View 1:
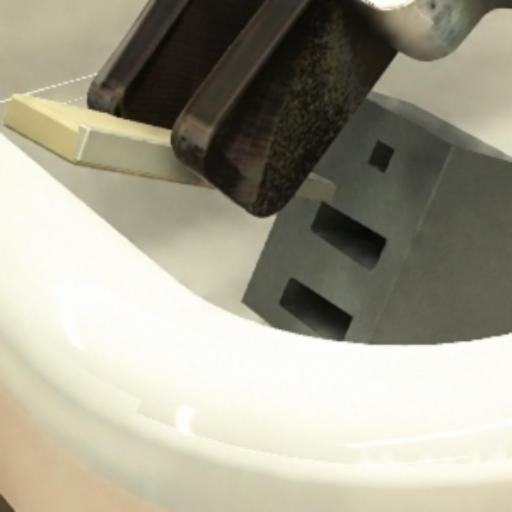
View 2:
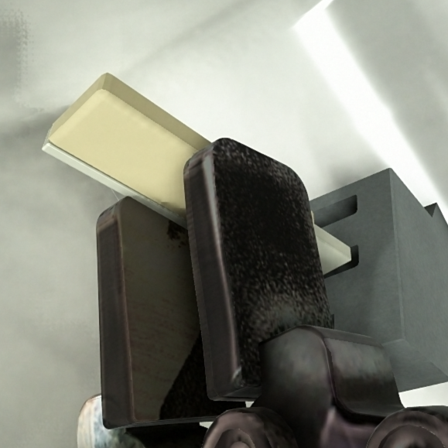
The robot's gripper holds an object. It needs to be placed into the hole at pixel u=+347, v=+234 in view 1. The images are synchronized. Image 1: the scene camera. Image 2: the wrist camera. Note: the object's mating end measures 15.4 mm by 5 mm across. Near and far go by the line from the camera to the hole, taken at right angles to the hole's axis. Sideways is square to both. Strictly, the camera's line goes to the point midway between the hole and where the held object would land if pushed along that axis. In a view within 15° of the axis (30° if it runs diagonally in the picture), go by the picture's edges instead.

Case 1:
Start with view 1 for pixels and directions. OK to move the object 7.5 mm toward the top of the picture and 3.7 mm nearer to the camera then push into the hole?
No. That move goes the wrong way. Swing the object's back end 8 degrees further from the camera, pivoting on its leading end. Twist it 3 degrees clockwise, as seen from its back end. Shift the object 7.5 mm toward the bottom of the picture and 3.7 mm nearer to the camera. Then slide it straight in.
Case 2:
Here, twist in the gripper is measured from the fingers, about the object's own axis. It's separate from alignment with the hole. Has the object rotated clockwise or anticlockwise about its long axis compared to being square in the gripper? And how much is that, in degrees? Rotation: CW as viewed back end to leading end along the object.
3 degrees anticlockwise
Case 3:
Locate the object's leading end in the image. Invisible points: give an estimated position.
(307, 180)
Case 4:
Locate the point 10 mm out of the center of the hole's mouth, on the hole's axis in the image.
(305, 227)
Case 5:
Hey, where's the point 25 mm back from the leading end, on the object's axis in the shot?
(206, 159)
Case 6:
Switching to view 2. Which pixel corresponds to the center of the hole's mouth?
(326, 267)
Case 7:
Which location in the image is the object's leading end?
(328, 266)
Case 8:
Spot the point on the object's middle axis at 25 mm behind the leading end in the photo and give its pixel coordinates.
(233, 208)
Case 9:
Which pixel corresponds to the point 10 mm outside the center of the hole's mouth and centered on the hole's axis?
(299, 244)
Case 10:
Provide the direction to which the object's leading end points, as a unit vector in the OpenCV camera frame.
[0.67, 0.45, 0.59]
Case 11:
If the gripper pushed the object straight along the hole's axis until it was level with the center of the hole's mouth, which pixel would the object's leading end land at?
(348, 284)
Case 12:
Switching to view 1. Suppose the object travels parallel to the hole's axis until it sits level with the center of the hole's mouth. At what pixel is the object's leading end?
(340, 187)
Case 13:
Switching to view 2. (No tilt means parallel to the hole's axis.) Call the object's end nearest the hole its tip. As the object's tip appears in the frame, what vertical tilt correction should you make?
Tip tilted down
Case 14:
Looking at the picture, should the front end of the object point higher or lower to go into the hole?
lower
